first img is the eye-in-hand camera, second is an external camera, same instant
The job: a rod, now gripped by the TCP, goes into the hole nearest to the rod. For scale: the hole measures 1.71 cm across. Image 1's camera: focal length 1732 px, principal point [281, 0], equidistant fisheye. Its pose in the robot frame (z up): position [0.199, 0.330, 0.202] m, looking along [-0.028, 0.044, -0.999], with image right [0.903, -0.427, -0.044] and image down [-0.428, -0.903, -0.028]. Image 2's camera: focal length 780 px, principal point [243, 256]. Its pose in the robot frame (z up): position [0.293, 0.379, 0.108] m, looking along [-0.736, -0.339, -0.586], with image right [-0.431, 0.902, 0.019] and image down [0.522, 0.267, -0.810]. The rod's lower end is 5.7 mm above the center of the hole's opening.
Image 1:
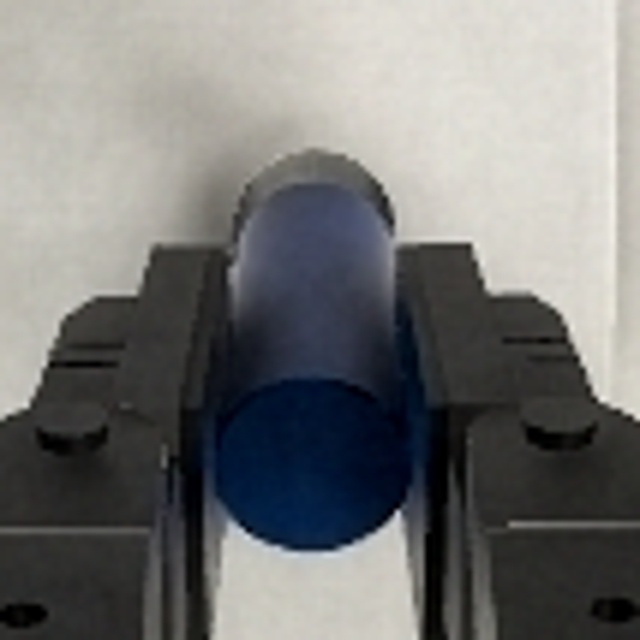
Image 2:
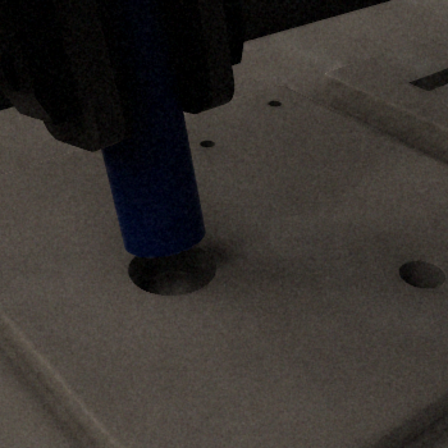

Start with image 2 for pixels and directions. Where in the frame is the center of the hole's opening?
[172, 267]

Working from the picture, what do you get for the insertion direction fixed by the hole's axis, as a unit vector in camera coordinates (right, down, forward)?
[-0.02, 0.81, 0.59]

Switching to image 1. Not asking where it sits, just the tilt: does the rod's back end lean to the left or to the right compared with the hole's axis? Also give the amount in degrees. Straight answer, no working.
1° right

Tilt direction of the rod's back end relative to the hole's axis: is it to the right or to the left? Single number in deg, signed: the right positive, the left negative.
1

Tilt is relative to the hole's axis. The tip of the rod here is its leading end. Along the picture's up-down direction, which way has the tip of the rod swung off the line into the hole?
Upward

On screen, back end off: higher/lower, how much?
Lower, 14°

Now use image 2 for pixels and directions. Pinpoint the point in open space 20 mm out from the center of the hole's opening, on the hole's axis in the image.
[168, 180]

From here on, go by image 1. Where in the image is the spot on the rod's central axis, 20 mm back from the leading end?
[313, 326]

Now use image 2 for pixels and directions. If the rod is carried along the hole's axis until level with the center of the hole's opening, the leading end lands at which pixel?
[166, 263]

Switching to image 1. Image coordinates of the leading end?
[314, 252]

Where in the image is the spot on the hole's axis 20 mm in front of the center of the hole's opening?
[309, 250]

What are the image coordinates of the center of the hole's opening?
[314, 229]

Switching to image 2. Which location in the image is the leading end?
[165, 240]

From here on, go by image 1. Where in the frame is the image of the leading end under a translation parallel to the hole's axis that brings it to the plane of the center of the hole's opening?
[316, 245]

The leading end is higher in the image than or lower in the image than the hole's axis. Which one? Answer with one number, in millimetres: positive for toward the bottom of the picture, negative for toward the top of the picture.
1.8

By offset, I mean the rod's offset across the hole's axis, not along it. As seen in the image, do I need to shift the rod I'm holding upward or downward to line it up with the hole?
upward
